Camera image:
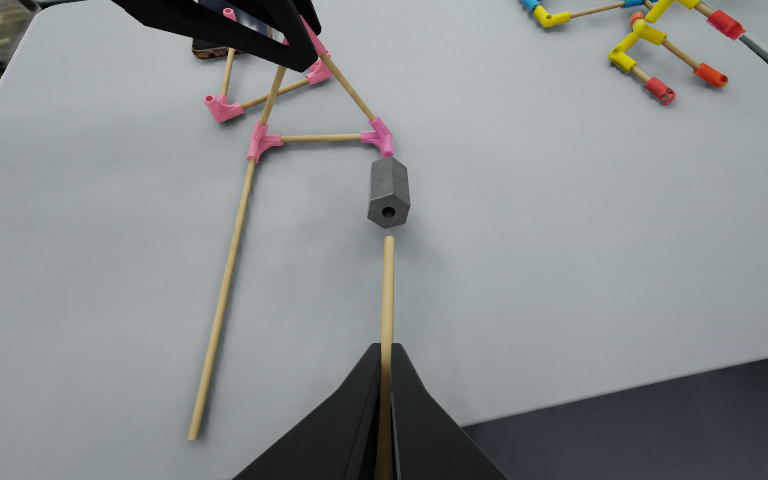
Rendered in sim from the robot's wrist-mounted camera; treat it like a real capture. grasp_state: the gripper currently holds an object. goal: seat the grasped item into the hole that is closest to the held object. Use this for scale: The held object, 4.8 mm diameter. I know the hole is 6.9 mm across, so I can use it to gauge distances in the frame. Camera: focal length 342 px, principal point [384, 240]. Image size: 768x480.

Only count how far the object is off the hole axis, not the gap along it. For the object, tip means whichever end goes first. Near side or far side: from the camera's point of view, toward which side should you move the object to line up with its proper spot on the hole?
Near side
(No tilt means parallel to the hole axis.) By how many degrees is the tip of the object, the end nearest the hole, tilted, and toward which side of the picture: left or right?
1.9° to the right
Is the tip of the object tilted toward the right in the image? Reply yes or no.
yes
